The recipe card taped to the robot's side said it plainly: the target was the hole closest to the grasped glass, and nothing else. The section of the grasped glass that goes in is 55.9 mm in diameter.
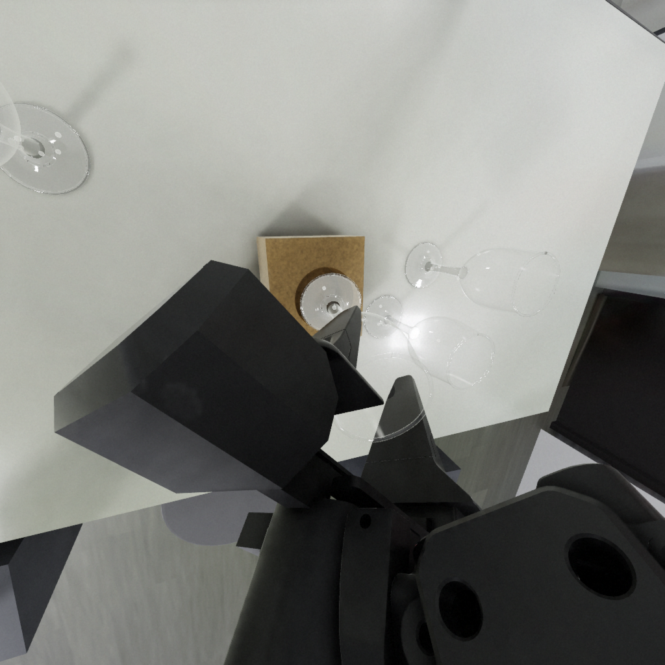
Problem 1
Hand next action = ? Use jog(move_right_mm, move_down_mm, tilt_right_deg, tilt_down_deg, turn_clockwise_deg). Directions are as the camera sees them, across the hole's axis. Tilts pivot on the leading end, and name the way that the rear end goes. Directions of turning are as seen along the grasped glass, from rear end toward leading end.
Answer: jog(-2.1, -2.7, 12, -5, 0)
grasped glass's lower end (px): (330, 303)
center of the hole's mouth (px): (325, 298)
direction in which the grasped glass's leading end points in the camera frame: [-0.17, -0.42, 0.89]
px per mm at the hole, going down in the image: 1.1
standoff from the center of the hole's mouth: 0.0090 m
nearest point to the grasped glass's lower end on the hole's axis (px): (328, 300)
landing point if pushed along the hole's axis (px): (327, 301)
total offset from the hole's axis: 0.0034 m
